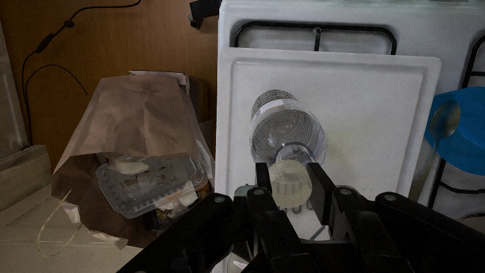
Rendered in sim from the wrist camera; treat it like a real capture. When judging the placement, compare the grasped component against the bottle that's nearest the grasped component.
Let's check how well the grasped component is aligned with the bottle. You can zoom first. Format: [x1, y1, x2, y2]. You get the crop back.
[230, 130, 330, 230]
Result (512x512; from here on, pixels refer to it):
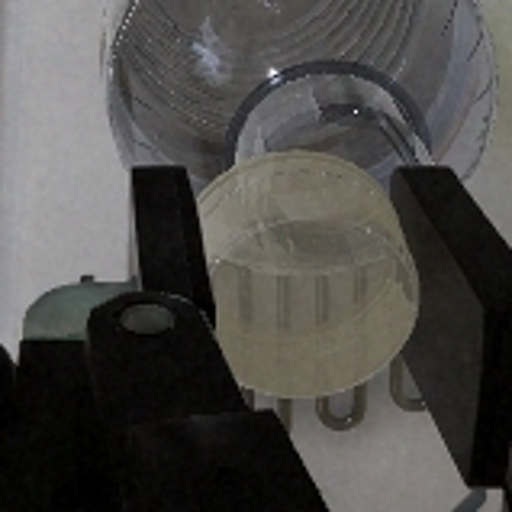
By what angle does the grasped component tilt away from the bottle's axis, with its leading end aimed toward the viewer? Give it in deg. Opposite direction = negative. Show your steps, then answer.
Leading end at (289, 247)
10 mm back along its center line: (302, 294)
If it were straight, that would be at (298, 284)
The difference has a component of 11.7 px away from the viewer
At about 7.77 px/mm, that's 11.7 / 7.77 = 1.5 mm
Its rear end leans asin(1.5 / 10) = 9° that way, so its leading end points toward the viewer
Final answer: 9
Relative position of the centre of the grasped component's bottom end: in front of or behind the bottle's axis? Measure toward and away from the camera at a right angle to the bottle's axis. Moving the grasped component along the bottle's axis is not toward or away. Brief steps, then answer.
Leading end at (289, 247), bottle at (338, 191)
Gap along the axis ≈ 7.5 mm
Pushed straight on, it lands at (282, 222)
Its miss has a component of 13.5 px away from the viewer
Scale that way ≈ 7.16 px/mm
Offset = 13.5 / 7.16 = 1.9 mm
Final answer: Behind
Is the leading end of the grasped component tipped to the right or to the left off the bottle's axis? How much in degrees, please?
0 deg
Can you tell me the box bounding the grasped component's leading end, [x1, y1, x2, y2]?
[178, 150, 399, 337]
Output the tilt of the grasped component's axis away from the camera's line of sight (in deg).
35 deg
